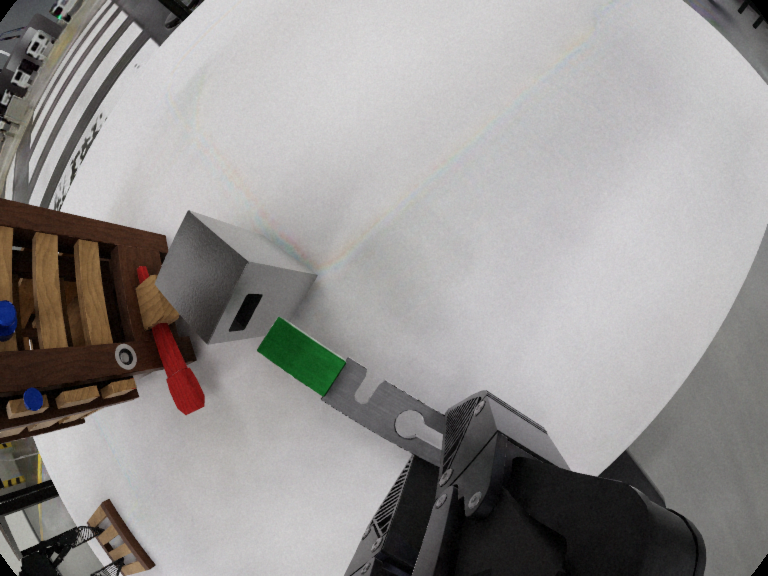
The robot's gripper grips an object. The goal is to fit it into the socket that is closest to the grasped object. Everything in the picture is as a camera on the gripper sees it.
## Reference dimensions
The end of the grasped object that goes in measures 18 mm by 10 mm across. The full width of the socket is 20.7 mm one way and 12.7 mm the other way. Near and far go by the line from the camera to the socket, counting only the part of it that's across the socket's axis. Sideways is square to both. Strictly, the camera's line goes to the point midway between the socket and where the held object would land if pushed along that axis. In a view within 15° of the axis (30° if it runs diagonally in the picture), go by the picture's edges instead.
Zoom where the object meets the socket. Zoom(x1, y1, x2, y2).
zoom(200, 240, 420, 460)
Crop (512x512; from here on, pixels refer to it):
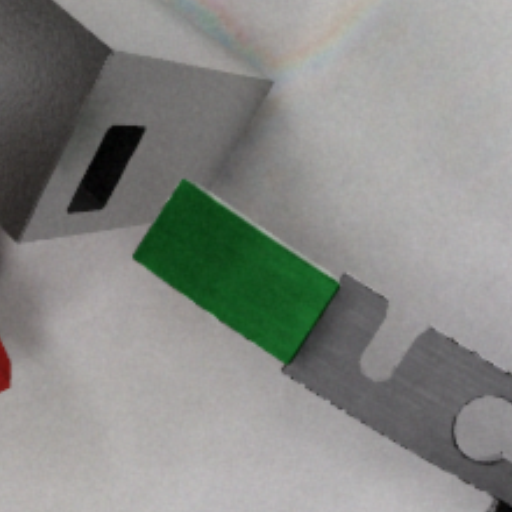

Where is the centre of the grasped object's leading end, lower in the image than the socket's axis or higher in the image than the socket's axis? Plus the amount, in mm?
Higher, 0.2 mm

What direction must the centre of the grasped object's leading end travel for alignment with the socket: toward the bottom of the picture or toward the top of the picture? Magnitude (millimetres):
Down, 0.2 mm

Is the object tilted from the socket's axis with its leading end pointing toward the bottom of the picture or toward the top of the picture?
Down

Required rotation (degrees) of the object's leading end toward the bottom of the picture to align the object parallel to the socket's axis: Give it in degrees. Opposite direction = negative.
-5

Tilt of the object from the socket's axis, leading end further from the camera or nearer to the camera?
Nearer

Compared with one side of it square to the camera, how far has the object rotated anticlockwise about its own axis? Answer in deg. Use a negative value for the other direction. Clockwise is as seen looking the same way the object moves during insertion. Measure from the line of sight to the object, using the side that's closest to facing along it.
8

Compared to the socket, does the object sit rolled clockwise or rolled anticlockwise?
Clockwise

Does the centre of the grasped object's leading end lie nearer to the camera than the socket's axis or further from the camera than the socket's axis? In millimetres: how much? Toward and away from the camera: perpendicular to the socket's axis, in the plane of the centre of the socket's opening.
Nearer, 0.4 mm

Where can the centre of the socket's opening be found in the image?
(106, 169)

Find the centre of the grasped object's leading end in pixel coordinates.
(162, 217)

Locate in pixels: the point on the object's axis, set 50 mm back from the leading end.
(386, 367)

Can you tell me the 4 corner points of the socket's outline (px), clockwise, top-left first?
(110, 124), (148, 126), (103, 209), (64, 214)

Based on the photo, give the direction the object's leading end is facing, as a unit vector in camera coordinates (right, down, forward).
[-0.84, -0.54, 0.04]

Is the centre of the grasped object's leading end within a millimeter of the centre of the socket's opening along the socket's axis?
No

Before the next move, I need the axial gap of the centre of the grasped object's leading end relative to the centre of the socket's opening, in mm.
16.2 mm

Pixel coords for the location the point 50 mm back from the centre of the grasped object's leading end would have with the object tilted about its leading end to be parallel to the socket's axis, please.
(374, 386)

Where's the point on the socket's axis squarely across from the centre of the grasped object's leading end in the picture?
(162, 219)

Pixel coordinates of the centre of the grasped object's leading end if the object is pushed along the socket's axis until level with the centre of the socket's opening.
(106, 168)

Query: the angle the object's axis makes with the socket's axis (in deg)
10°
